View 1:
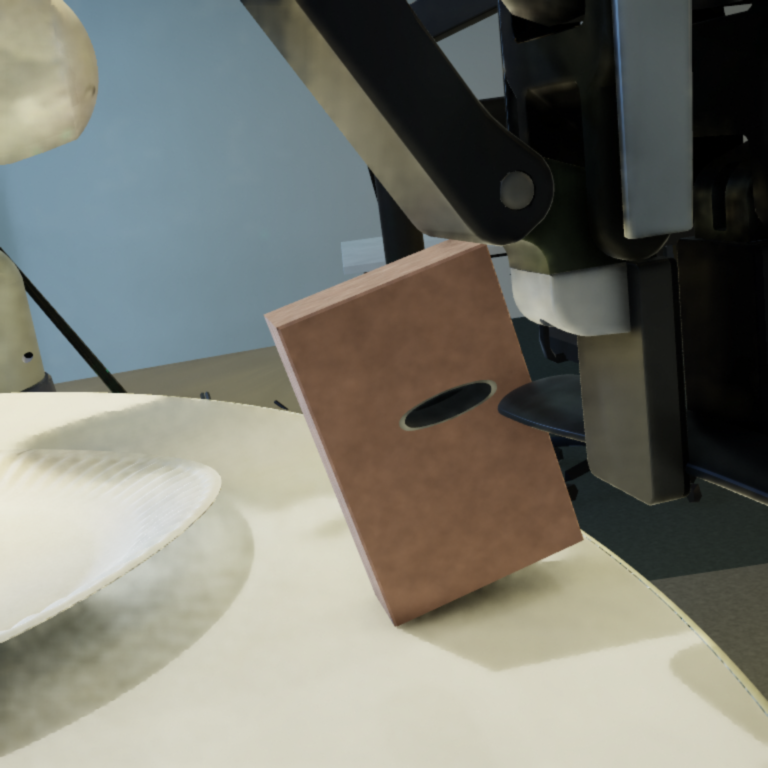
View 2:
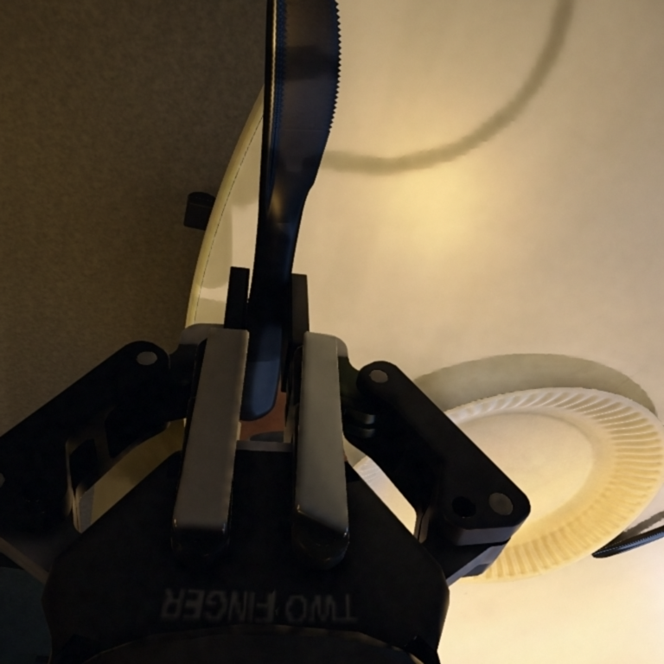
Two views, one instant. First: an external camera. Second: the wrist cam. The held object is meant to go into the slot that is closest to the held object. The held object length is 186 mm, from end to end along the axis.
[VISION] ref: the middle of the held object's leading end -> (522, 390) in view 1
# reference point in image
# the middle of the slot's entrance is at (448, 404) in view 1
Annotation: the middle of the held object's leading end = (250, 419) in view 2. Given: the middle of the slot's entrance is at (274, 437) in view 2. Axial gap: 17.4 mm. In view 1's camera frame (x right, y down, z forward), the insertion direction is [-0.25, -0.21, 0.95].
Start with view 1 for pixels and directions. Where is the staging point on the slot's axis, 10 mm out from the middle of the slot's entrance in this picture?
(461, 414)
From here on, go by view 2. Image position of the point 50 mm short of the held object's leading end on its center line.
(261, 340)
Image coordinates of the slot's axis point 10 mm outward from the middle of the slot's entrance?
(277, 423)
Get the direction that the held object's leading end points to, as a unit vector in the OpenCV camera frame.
[-0.17, 0.69, 0.70]
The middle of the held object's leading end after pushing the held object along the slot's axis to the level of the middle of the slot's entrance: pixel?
(246, 444)
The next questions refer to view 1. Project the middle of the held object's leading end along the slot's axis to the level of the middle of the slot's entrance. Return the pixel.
(496, 374)
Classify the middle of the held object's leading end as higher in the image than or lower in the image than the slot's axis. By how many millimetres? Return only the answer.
Higher, 6.7 mm
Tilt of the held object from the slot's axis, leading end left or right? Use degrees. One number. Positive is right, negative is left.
-2
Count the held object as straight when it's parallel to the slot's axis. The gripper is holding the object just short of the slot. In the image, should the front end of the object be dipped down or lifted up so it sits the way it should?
up
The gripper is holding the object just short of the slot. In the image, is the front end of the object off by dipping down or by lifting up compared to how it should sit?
down
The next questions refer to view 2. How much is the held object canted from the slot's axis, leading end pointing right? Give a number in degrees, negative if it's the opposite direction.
2
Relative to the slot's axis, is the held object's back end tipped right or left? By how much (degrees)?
Left, 2°
